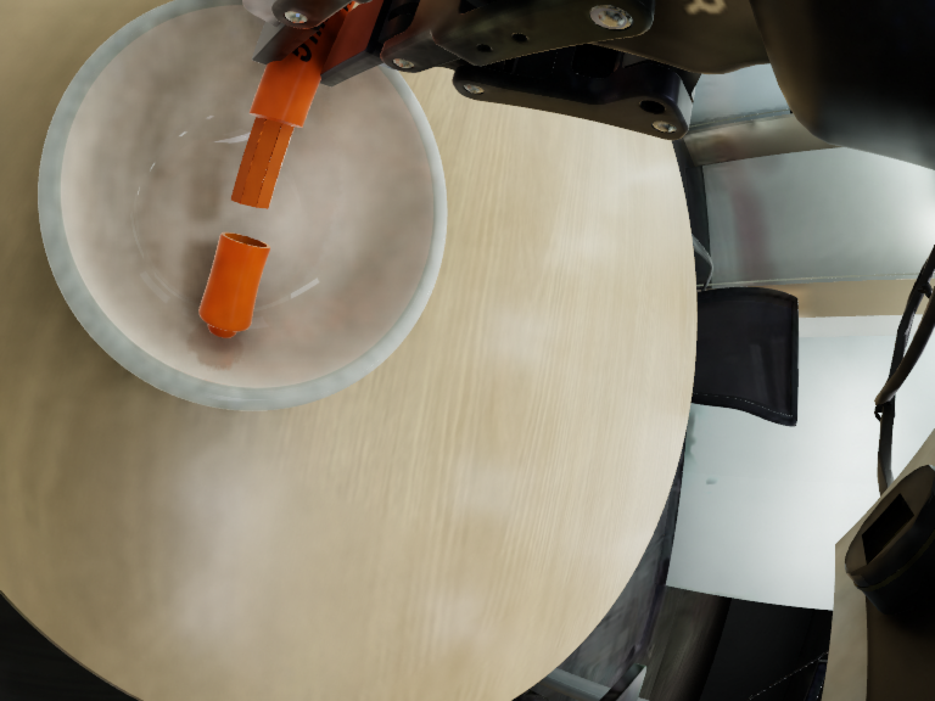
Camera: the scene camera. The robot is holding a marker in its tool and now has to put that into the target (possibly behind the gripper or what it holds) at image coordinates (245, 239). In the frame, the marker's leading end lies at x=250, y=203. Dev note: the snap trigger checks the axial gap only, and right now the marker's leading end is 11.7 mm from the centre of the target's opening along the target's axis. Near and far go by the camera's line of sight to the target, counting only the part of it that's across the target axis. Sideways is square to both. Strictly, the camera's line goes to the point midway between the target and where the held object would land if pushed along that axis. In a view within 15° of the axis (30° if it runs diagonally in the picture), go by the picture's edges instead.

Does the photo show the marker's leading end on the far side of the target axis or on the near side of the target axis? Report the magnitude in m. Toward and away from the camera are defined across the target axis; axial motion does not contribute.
Unclear from this view: probably between 0.0100 m to the near side and 0.0000 m. A closer look or another angle would help.
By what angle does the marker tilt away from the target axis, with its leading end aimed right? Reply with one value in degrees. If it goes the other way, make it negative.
4
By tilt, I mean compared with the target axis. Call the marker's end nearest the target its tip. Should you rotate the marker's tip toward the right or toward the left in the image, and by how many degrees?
Toward the left, 4°
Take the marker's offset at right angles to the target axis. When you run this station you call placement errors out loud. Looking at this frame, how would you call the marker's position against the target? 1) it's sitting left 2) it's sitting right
1
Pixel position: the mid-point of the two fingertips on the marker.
x=301, y=45
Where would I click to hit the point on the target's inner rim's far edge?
x=246, y=236
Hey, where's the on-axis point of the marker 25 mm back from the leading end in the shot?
x=273, y=126
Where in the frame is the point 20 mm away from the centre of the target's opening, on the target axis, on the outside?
x=266, y=180
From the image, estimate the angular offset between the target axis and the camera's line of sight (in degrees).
81
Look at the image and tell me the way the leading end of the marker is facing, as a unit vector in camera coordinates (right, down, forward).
[-0.35, 0.88, 0.30]
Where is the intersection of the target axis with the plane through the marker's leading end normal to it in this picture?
x=257, y=205
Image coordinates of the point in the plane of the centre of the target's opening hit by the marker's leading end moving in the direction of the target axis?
x=238, y=238
